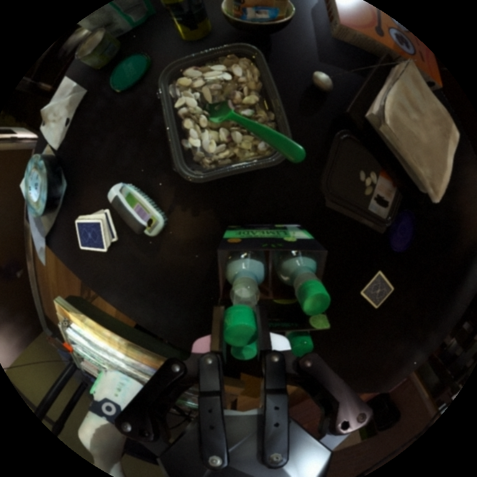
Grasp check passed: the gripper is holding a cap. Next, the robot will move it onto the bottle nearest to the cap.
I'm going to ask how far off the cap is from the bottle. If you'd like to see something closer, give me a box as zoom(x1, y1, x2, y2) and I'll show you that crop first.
zoom(190, 260, 290, 360)
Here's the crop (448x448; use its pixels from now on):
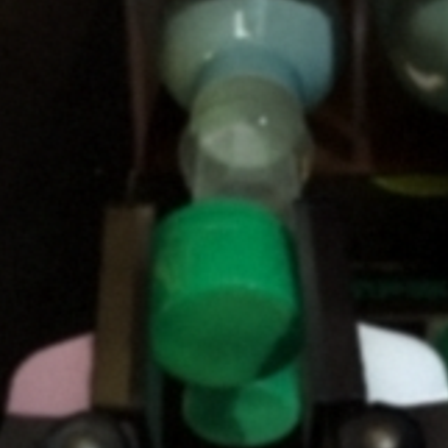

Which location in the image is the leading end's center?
(220, 255)

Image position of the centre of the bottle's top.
(244, 218)

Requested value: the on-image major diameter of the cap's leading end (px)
147 px

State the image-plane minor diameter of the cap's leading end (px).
106 px

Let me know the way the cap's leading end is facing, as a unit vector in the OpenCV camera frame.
[-0.04, -0.30, 0.95]

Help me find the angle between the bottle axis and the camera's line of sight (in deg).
39°

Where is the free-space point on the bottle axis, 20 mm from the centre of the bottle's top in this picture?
(241, 296)

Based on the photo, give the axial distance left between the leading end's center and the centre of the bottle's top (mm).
10.4 mm

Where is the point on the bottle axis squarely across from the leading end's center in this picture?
(242, 257)

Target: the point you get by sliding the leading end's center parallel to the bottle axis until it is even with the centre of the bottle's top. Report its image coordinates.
(223, 216)

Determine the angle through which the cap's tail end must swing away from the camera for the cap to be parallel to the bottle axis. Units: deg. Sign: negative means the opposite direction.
0

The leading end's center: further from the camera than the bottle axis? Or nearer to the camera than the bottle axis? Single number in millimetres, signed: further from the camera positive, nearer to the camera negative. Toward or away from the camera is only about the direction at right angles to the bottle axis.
-0.2
